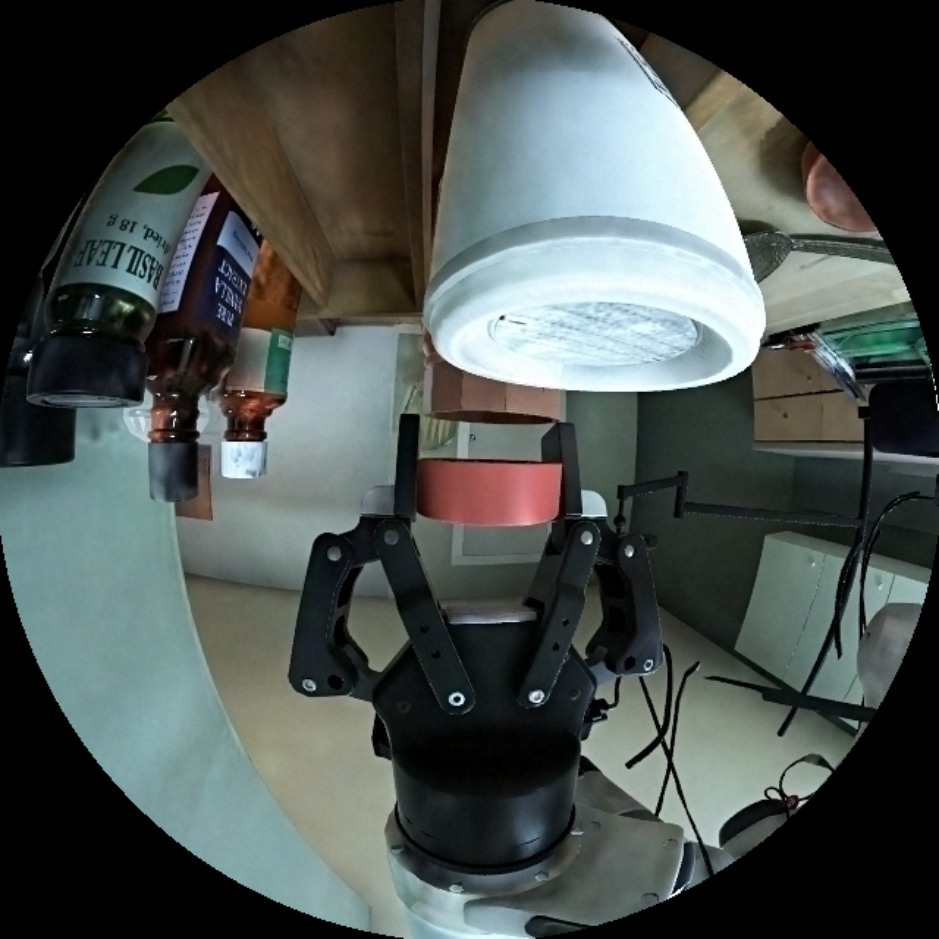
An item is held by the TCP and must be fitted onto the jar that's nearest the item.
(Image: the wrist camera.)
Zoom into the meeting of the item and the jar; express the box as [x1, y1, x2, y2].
[400, 350, 690, 640]
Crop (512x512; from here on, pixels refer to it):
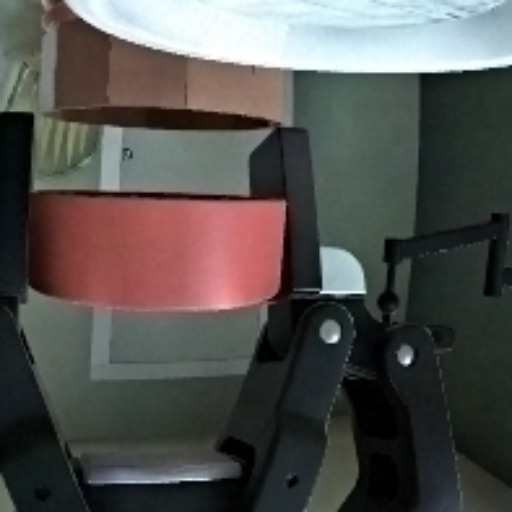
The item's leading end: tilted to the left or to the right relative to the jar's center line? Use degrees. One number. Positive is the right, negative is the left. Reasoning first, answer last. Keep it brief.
Leading end at (154, 194)
20 mm back along its center line: (151, 286)
If it were straight, that would be at (149, 286)
The difference has a component of 1.4 px to the right
At about 4.6 px/mm, that's 1.4 / 4.6 = 0.3 mm
Its back end leans asin(0.3 / 20) = 1° that way, so its leading end points to the left
So: -1
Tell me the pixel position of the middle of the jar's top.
(160, 120)
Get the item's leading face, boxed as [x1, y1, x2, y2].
[21, 190, 286, 200]
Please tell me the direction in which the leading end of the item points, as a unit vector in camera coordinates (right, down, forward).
[0.03, -1.00, -0.05]
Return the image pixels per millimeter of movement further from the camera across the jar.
0.4
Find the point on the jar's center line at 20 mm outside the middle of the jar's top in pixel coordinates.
(156, 217)
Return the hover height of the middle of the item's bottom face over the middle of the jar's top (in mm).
15.5 mm
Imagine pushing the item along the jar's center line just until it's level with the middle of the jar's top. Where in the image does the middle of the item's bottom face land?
(157, 122)
